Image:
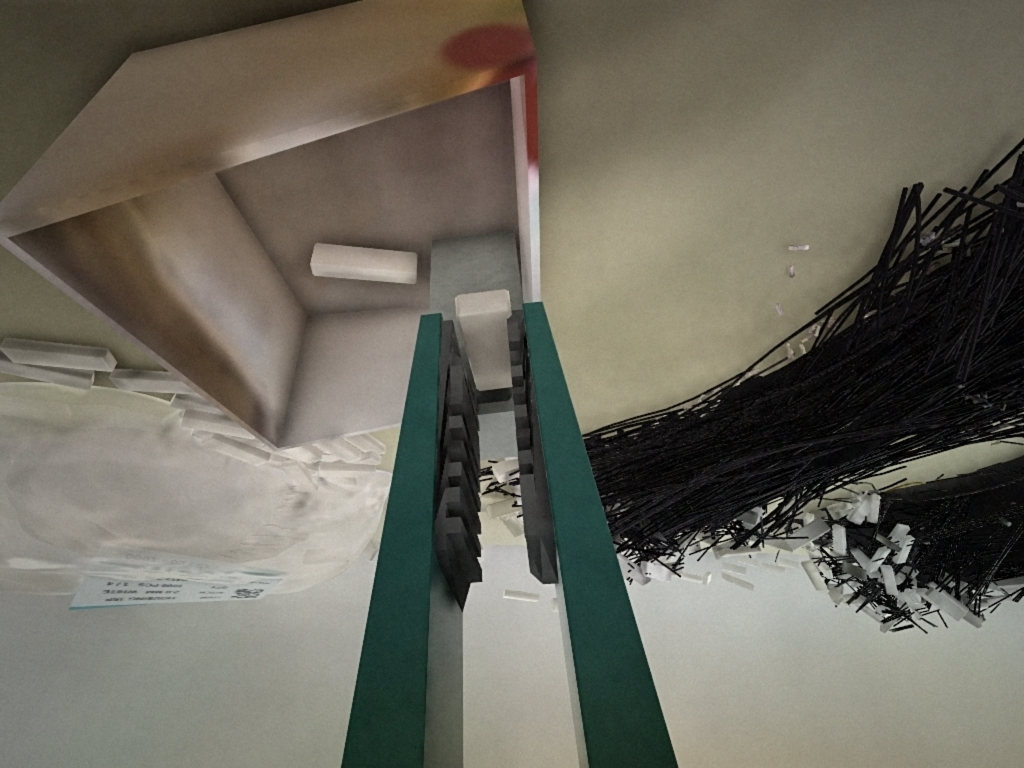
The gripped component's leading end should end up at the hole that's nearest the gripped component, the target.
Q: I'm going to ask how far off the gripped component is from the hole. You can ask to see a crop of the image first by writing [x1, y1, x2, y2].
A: [400, 250, 610, 460]
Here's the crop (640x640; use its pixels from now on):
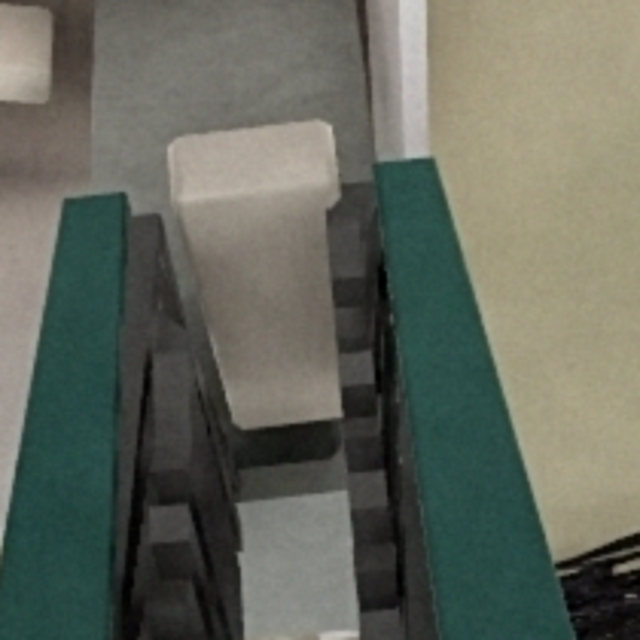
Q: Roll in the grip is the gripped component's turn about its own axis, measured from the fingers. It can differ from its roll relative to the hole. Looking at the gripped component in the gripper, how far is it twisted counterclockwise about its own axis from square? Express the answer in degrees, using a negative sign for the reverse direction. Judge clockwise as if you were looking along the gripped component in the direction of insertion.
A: 1
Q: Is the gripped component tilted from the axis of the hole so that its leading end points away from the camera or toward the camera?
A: away
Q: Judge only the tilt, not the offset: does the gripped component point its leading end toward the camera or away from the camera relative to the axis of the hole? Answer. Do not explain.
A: away
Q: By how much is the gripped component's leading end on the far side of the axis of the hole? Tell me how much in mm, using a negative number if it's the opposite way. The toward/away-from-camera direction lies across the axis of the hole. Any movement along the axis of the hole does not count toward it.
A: 1.8
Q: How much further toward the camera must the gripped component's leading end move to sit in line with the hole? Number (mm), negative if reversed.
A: 1.8
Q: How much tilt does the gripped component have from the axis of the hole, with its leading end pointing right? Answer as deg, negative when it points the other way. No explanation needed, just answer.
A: -1
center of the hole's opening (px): (267, 429)
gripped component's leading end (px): (295, 396)
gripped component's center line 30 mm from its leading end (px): (255, 178)
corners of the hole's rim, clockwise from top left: (195, 401), (335, 385), (342, 457), (197, 474)
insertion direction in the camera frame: [0.08, 0.53, 0.84]
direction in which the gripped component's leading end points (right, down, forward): [0.05, 0.45, 0.89]
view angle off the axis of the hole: 32°
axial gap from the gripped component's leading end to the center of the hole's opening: 1.1 mm
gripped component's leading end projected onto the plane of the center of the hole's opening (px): (297, 403)
